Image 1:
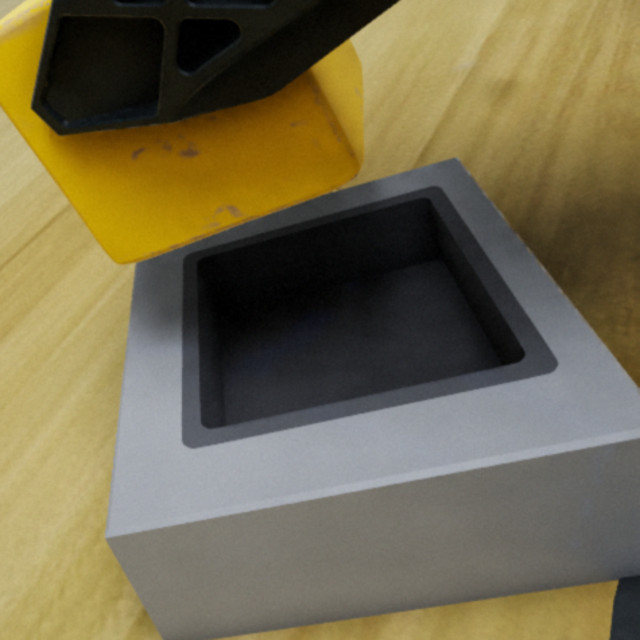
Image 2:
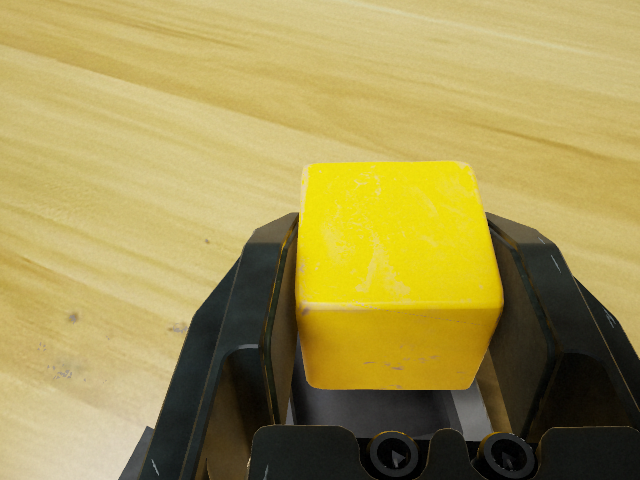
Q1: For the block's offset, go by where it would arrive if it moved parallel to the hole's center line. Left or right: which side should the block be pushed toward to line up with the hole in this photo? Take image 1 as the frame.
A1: right
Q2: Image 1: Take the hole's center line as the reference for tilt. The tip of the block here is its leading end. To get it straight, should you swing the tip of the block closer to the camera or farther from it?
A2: farther
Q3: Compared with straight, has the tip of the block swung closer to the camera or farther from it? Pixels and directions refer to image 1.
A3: closer
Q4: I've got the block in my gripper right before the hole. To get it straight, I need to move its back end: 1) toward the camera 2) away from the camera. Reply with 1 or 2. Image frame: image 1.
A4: 1
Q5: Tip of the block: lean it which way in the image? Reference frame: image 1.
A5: Left
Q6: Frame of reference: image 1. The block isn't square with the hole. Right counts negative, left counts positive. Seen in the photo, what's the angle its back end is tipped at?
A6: 10.9°
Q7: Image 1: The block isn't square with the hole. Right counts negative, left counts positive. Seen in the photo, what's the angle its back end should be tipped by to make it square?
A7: -10.9°
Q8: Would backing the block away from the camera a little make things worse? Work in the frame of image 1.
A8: Yes
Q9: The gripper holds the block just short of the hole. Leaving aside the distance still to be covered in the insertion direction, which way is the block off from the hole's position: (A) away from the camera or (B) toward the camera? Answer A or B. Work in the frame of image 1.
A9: A
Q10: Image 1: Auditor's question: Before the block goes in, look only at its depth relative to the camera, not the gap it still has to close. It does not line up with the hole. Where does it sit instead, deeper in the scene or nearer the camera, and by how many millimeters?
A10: Deeper in the scene, 8 mm
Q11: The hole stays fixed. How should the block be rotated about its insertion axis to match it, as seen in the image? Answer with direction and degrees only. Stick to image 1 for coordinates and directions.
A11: counterclockwise 11.4 degrees
